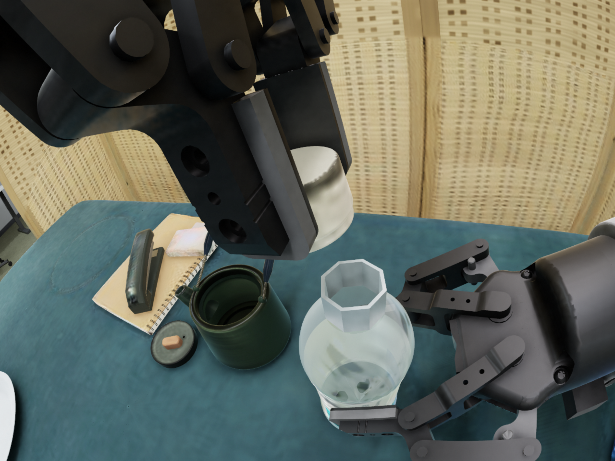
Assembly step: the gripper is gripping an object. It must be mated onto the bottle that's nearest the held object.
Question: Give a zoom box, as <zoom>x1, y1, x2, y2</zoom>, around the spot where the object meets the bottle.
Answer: <zoom>200, 170, 420, 390</zoom>
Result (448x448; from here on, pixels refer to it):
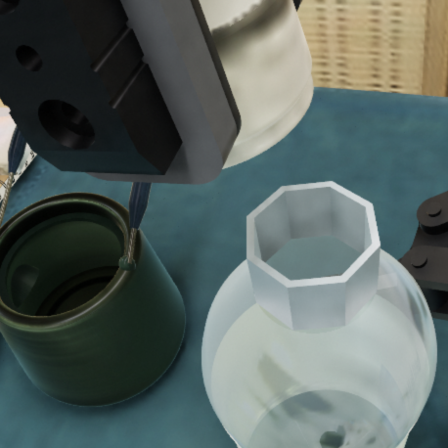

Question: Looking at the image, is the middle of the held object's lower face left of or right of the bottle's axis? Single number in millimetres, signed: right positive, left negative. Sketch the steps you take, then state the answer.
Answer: Lower end at (216, 106), bottle at (311, 230)
Gap along the axis ≈ 29.5 mm
Pushed straight on, it lands at (243, 231)
Its miss has a component of 67.9 px left
Scale that way ≈ 5.47 px/mm
Offset = 67.9 / 5.47 = 12.4 mm
Final answer: -12.4

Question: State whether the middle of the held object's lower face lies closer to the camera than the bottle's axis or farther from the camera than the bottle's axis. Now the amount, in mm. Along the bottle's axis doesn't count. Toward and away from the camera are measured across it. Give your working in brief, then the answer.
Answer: Lower end at (216, 106), bottle at (311, 230)
Gap along the axis ≈ 29.5 mm
Pushed straight on, it lands at (243, 231)
Its miss has a component of 8.9 px farther from the camera
Scale that way ≈ 4.18 px/mm
Offset = 8.9 / 4.18 = 2.1 mm
Final answer: Farther, 2.1 mm

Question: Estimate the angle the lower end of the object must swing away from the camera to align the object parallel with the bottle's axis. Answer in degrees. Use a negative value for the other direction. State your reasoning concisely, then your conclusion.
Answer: If it were straight, the object would be seen about 53° from end-on
It's seen about 57° from end-on
Its back end leans 57 - 53 = 4° farther from the camera, so its lower end points closer to the camera
Final answer: 4

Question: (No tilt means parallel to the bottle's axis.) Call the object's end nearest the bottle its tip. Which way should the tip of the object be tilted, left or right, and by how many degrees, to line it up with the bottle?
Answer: Left, 8 degrees

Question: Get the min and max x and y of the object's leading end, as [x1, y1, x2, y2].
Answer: [124, 51, 314, 176]

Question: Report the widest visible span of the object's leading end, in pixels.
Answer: 199 px

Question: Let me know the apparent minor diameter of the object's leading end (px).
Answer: 110 px

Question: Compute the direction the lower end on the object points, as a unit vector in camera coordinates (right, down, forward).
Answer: [0.30, 0.77, 0.57]

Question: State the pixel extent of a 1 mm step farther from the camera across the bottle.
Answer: 4.2

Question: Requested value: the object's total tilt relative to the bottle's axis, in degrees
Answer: 8°
